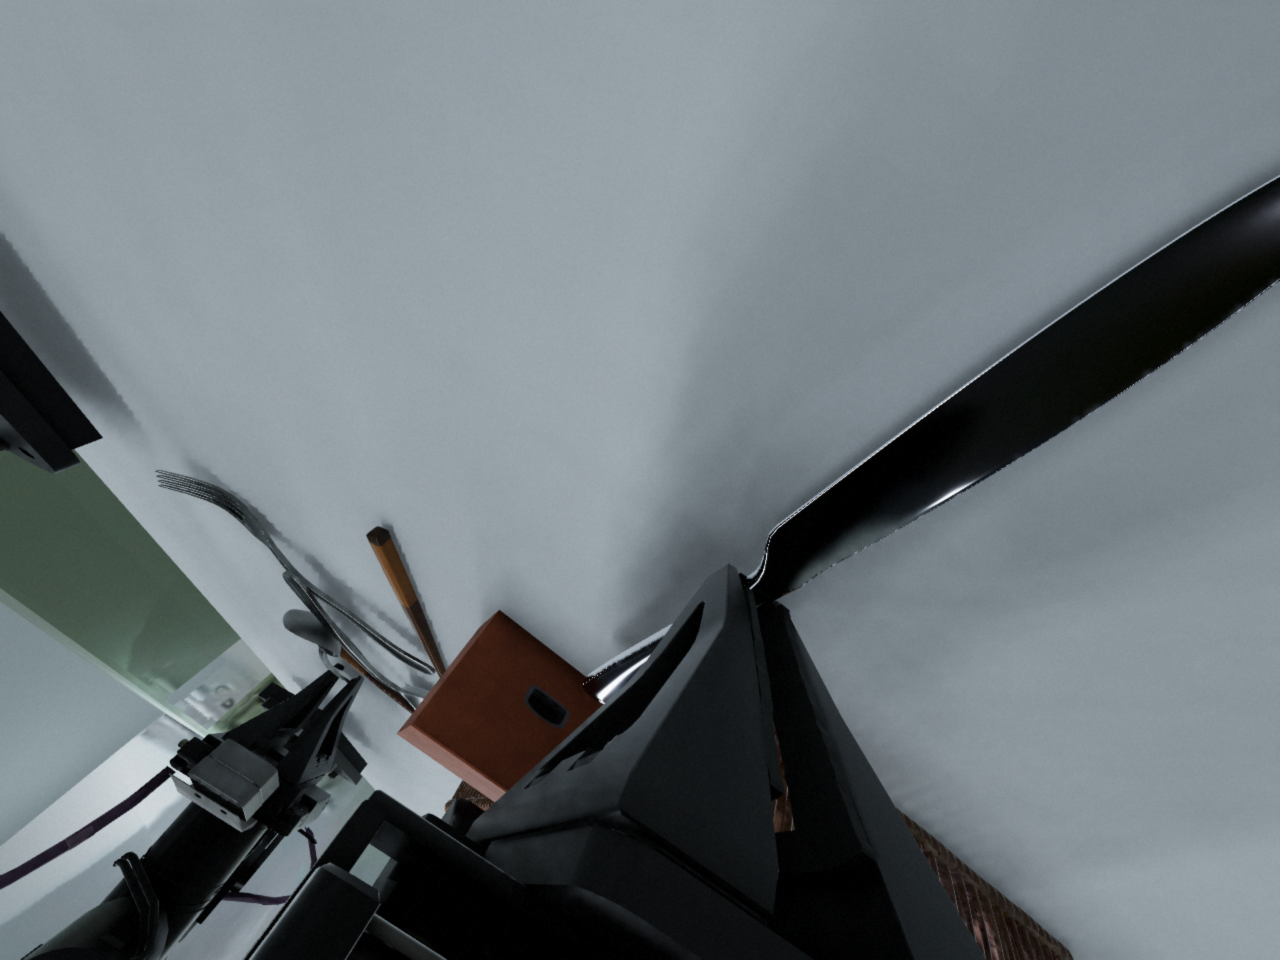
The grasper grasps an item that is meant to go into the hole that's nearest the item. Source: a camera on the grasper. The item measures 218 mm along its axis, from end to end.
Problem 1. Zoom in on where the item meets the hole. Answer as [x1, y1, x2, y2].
[480, 580, 660, 760]
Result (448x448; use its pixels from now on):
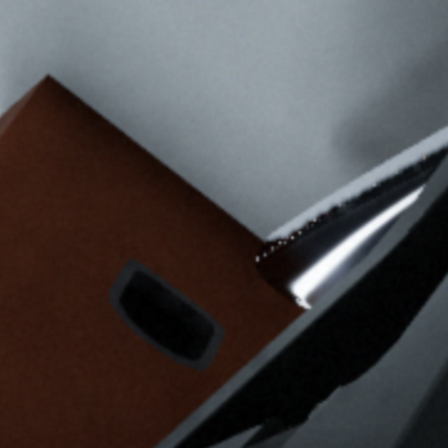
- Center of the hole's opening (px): (166, 317)
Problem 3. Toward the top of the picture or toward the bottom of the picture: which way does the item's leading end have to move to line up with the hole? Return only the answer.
Up
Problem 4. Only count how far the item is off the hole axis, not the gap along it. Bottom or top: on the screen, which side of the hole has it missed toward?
bottom
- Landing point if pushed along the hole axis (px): (190, 319)
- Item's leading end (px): (282, 286)
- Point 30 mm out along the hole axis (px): (238, 291)
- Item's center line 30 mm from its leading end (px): (369, 230)
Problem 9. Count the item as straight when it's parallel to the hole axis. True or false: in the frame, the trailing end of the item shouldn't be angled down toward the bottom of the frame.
False
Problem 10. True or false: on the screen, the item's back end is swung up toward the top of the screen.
True
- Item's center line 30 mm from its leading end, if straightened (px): (379, 253)
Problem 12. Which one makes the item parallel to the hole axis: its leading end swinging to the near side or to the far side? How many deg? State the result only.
Near side, 1 deg
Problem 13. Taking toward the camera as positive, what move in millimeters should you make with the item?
4.8 mm
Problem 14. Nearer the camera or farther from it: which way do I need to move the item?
Nearer the camera.
